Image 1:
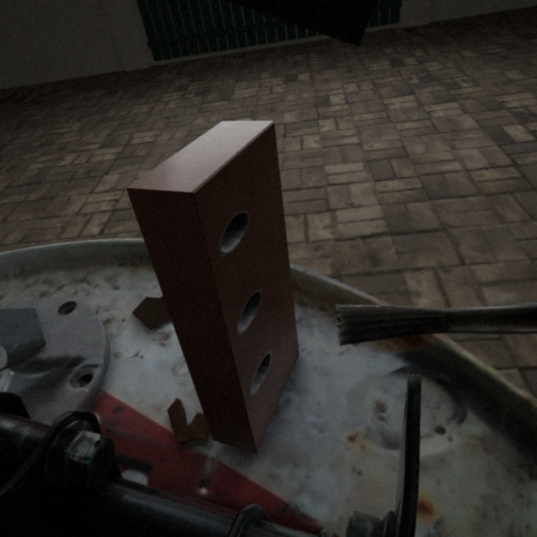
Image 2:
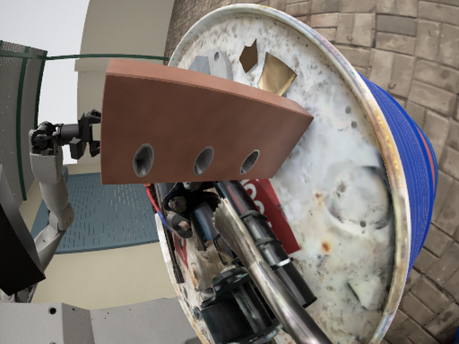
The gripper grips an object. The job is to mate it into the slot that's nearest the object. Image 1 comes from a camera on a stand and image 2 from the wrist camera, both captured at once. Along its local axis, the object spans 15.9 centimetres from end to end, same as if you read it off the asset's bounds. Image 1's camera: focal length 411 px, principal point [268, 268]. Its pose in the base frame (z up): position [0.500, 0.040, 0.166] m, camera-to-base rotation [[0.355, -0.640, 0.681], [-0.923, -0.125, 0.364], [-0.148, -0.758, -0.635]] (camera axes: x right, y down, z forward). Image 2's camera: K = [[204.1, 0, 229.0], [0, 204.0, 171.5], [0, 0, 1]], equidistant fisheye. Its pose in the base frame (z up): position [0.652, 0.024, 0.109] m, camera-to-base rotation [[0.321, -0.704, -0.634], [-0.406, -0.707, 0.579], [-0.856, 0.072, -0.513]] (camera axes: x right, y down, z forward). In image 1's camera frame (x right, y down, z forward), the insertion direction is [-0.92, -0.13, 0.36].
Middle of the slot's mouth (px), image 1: [250, 310]
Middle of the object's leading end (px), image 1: [335, 323]
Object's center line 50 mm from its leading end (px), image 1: [513, 323]
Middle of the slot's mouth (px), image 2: [202, 161]
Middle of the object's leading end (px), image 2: [219, 211]
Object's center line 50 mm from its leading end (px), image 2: [286, 310]
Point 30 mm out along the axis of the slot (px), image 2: [225, 207]
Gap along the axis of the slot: 30 mm
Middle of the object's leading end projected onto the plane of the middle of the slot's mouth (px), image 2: [197, 164]
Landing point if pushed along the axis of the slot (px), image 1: [246, 308]

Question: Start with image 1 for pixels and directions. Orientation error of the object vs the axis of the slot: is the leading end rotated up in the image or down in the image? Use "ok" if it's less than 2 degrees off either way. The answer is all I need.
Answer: Down

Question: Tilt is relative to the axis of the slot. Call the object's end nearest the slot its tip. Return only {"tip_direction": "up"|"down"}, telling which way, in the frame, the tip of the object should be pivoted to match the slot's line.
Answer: {"tip_direction": "up"}

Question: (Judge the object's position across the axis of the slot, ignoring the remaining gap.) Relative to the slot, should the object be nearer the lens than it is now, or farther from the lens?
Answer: Farther

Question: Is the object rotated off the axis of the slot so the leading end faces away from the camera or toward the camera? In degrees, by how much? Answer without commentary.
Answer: Toward, 8 degrees

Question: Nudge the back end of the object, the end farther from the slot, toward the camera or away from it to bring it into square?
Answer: Toward the camera

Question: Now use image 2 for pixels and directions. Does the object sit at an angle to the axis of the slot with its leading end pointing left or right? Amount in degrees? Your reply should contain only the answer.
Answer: Left, 6 degrees

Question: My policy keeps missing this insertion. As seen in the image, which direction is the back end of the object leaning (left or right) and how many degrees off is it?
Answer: Right, 6 degrees
